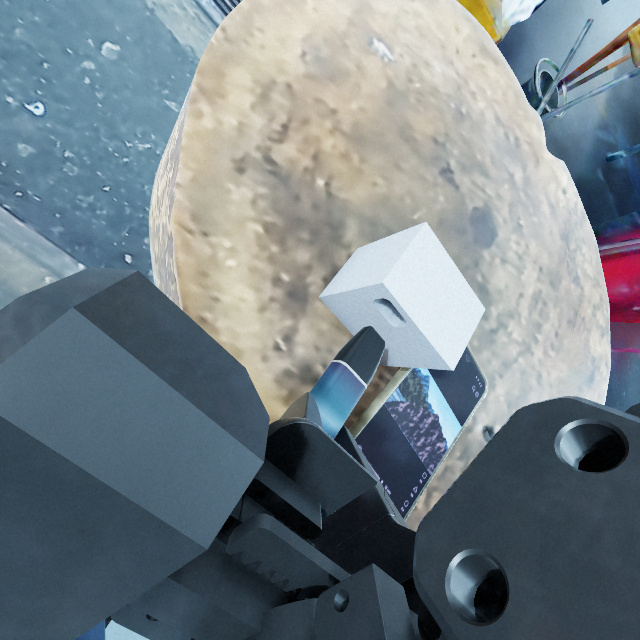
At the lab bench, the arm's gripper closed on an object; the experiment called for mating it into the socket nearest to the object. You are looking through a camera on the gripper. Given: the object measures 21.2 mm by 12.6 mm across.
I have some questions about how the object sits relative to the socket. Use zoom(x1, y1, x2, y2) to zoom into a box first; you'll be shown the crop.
zoom(320, 280, 490, 450)
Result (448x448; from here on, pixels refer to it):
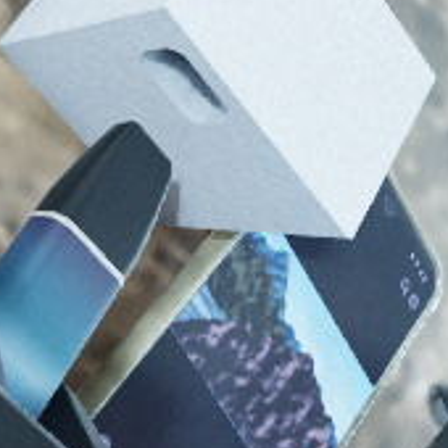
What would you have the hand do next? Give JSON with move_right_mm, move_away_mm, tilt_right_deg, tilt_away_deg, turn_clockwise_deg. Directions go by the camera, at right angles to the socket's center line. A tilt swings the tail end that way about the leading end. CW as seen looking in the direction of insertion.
{"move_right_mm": -0.1, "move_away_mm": -2.4, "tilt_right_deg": 0, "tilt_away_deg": 1, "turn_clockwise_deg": 1}
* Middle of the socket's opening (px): (184, 87)
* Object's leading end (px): (147, 143)
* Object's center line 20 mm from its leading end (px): (96, 220)
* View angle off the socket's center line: 59°
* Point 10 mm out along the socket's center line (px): (160, 123)
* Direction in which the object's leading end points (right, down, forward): [0.56, -0.71, 0.42]
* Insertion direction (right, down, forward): [0.56, -0.72, 0.41]
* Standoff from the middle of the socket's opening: 14.2 mm
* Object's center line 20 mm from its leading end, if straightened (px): (96, 220)
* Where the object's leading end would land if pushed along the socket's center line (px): (182, 93)
